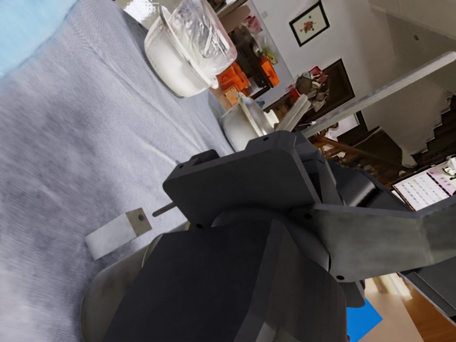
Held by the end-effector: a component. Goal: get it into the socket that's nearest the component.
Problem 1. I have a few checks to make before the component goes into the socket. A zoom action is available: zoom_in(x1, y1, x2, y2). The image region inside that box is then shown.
zoom_in(100, 150, 200, 250)
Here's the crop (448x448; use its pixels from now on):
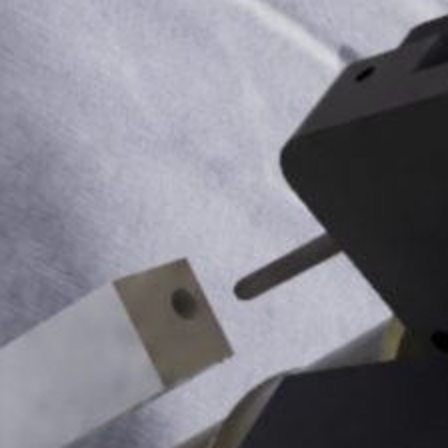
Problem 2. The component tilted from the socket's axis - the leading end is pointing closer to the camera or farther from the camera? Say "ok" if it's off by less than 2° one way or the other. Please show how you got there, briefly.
If it were straight, the component would be seen about 54° from end-on
It's seen about 61° from end-on
Its rear end leans 61 - 54 = 7° farther from the camera, so its leading end points closer to the camera
So: closer
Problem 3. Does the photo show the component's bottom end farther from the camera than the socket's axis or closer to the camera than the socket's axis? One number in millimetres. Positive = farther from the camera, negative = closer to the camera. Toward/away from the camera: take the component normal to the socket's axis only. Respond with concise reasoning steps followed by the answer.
Leading end at [238, 293], socket at [184, 304]
Gap along the axis ≈ 7.3 mm
Pushed straight in, it lands at [210, 309]
Its miss has a component of 19.5 px farther from the camera
Scale that way ≈ 3.46 px/mm
Offset = 19.5 / 3.46 = 5.6 mm
So: 5.6
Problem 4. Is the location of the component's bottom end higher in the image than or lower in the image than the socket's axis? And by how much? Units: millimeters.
lower, 3.3 mm
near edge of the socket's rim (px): [174, 310]
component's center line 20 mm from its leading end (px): [326, 246]
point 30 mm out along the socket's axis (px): [306, 232]
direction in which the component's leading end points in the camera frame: [-0.87, 0.47, 0.18]
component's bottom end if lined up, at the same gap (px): [213, 287]
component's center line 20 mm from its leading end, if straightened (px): [318, 246]
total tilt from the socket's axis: 8°
